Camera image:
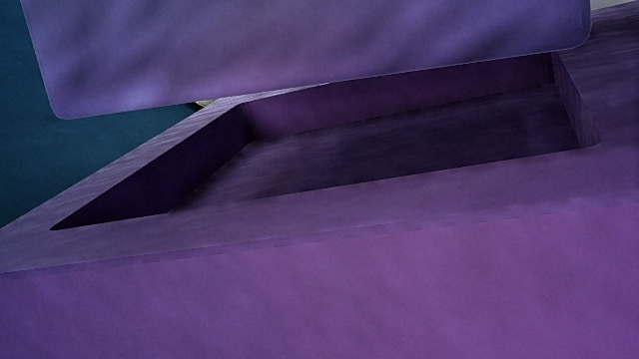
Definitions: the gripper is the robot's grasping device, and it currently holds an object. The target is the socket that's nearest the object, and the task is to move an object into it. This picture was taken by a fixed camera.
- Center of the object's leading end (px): [348, 60]
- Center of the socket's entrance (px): [342, 114]
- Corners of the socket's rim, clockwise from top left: [43, 232], [238, 103], [547, 34], [606, 144]
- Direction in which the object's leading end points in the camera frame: [0.17, 0.95, 0.26]
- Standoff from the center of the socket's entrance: 9 mm
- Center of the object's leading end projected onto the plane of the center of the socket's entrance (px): [359, 106]
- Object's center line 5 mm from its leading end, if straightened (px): [340, 33]

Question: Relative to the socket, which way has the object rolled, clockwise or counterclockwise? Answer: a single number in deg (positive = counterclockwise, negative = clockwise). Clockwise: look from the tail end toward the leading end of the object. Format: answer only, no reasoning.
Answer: -1

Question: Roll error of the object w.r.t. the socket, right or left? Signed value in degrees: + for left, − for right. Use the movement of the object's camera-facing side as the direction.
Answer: 1

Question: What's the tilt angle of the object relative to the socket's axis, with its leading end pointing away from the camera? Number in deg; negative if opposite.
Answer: -3

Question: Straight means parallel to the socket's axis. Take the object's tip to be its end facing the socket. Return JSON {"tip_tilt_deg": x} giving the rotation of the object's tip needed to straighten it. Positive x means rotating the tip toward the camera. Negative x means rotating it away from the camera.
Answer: {"tip_tilt_deg": -3}

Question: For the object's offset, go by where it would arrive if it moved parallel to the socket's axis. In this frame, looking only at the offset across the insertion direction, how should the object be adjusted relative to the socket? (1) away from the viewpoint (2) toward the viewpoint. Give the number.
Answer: 2

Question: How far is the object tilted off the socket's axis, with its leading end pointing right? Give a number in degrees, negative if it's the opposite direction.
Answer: -5

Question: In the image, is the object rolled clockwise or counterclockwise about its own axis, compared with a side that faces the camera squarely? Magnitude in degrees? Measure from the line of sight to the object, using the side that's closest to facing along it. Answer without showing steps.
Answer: Clockwise, 16 degrees
